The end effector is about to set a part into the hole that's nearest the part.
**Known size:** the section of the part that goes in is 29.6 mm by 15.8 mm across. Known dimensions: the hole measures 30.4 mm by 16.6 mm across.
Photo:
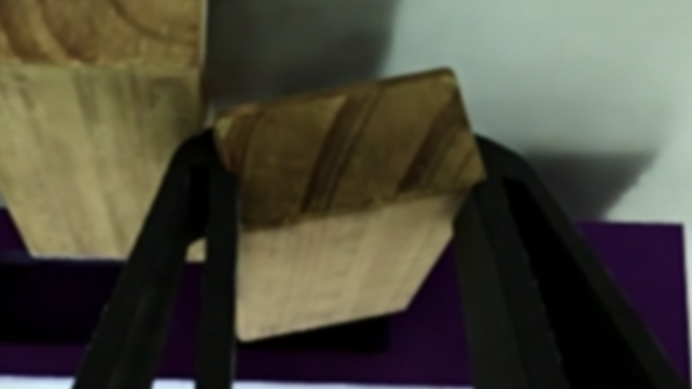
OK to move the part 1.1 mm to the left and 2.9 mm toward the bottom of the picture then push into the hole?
No. Tilt the part's rear end 8° toward the bottom of the picture, pivoting on its leading end. Twist it 12° clockwise, as seen from its rear end. Then make that move, and push it straight in.
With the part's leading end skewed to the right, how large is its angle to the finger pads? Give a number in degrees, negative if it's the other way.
0
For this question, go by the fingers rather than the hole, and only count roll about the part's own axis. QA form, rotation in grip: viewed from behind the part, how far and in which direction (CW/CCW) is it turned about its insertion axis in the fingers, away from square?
13° CCW
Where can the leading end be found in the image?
(312,283)
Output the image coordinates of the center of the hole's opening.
(303,303)
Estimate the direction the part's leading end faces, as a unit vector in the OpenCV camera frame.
[0.02, 0.31, 0.95]
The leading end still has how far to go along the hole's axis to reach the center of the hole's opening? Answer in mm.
Can't tell exactly when looking along the axis: roughly 0 to 12 mm. A side view would settle it.
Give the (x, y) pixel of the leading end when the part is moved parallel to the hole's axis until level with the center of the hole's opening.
(309,287)
